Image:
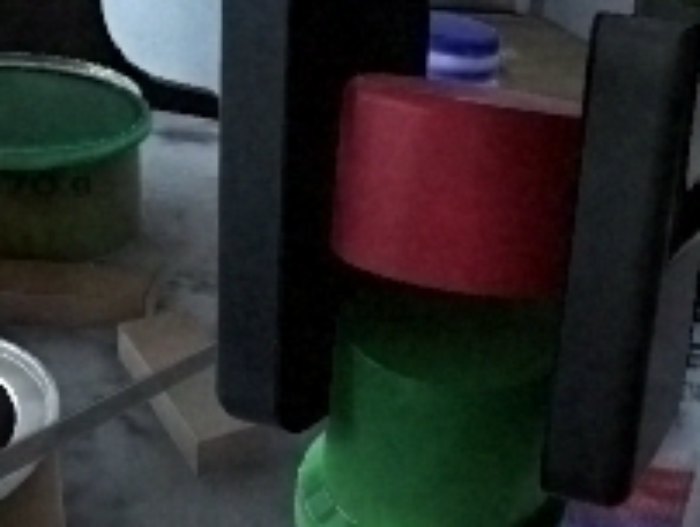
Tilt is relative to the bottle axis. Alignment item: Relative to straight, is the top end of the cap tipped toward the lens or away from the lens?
The top end is tipped 14° away from the lens.

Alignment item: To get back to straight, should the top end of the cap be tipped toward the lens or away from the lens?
The top end should be tipped 14° toward the lens.
